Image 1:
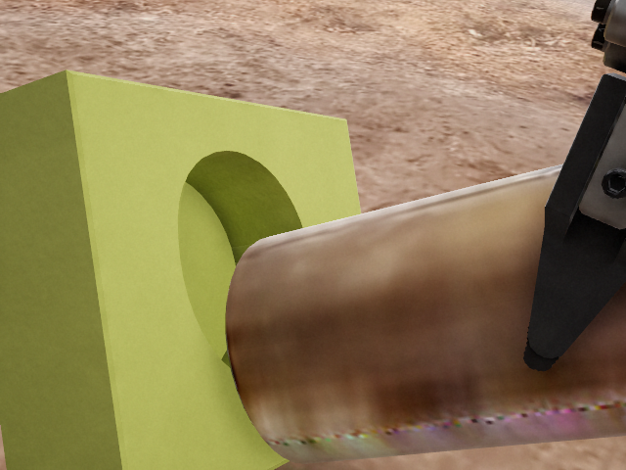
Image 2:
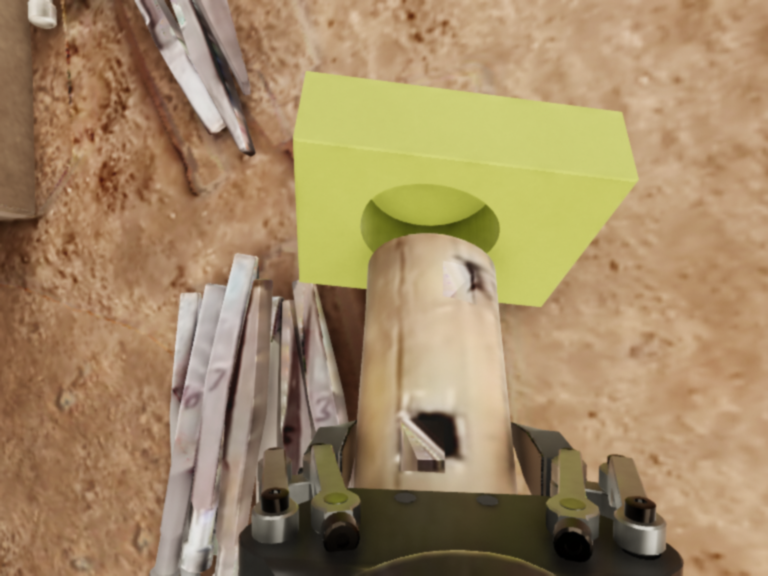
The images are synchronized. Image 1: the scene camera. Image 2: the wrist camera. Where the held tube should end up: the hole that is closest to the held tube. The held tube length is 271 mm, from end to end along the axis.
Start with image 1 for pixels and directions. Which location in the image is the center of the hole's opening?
[250, 264]
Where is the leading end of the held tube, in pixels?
[288, 349]
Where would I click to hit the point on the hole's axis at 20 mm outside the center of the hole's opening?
[310, 254]
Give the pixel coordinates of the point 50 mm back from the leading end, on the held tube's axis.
[450, 323]
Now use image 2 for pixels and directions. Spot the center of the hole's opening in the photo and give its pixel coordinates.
[426, 232]
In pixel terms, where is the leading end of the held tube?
[428, 271]
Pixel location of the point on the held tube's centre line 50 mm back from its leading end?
[429, 363]
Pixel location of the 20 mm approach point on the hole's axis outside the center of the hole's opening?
[425, 269]
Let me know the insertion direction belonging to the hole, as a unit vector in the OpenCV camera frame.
[0.05, -0.86, 0.51]
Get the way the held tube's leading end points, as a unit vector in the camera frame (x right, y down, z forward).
[0.04, -0.83, 0.55]
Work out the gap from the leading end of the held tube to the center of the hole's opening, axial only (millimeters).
4.6 mm
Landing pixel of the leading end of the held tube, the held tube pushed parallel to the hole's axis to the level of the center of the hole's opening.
[428, 264]
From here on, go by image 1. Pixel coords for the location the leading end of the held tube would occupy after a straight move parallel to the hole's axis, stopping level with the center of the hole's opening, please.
[275, 350]
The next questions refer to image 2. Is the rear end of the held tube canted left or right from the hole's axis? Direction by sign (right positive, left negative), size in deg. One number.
1
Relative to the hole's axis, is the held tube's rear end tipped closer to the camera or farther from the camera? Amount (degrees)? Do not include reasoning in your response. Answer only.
Closer, 3 degrees
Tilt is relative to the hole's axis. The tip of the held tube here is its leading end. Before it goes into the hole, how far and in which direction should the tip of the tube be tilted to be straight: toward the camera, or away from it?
3° toward the camera
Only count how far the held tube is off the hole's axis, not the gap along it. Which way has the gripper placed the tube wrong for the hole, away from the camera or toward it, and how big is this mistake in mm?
Away from the camera, 26.4 mm.
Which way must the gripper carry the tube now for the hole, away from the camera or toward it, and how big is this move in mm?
Toward the camera, 26.4 mm.
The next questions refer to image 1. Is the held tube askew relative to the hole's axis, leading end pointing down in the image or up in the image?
Down
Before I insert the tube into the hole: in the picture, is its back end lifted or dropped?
Lifted
